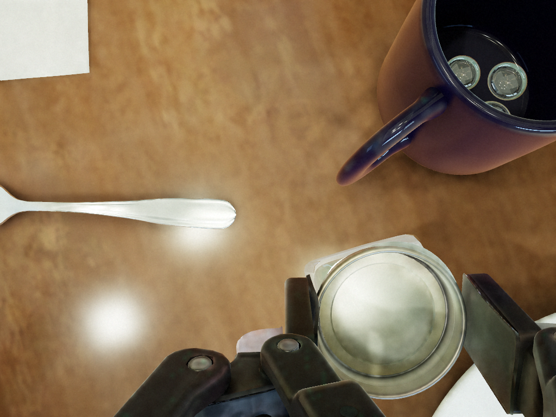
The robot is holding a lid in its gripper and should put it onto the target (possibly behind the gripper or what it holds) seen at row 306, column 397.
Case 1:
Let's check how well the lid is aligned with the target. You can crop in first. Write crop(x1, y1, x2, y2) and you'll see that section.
crop(280, 147, 550, 417)
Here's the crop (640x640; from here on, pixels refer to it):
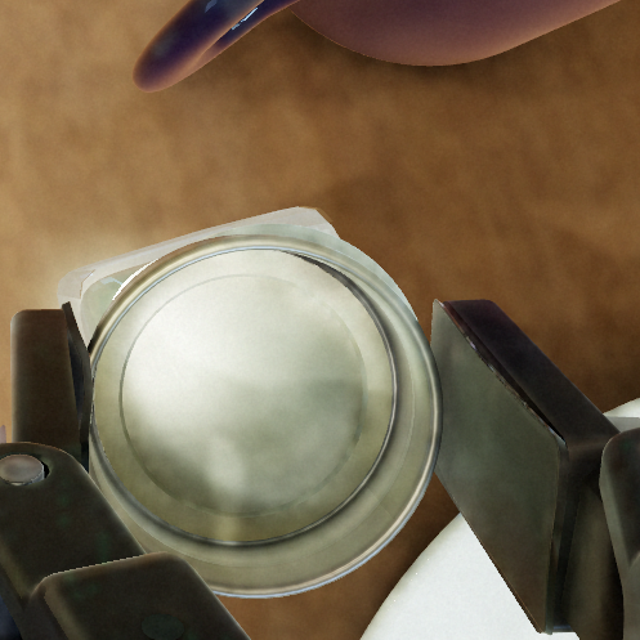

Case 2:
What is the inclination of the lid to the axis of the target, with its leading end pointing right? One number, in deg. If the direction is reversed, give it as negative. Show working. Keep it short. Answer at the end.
Leading end at [241, 393]
10 mm back along its center line: [256, 417]
If it were straight, that would be at [256, 400]
The difference has a component of 0.6 px right
At about 8.44 px/mm, that's 0.6 / 8.44 = 0.1 mm
Its tail end leans asin(0.1 / 10) = 1° that way, so its leading end points left
=> -1

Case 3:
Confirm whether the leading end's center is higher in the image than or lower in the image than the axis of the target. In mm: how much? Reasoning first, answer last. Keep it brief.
Leading end at [241, 393], target at [278, 378]
Gap along the axis ≈ 5.8 mm
Pushed straight on, it lands at [233, 389]
Its miss has a component of 10.8 px down in the image
Scale that way ≈ 7.79 px/mm
Offset = 10.8 / 7.79 = 1.4 mm
=> 1.4 mm lower

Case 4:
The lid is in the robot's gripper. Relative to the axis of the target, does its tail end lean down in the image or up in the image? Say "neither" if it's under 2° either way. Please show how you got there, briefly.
Leading end at [241, 393]
10 mm back along its center line: [256, 417]
If it were straight, that would be at [256, 400]
The difference has a component of 17.0 px down in the image
At about 8.56 px/mm, that's 17.0 / 8.56 = 2.0 mm
Its tail end leans asin(2.0 / 10) = 12° that way, so its leading end points up in the image
=> down

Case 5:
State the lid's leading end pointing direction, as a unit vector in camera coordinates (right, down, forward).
[-0.01, -0.10, 0.99]

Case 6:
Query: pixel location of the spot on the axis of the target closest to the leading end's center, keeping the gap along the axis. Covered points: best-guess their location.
[288, 382]
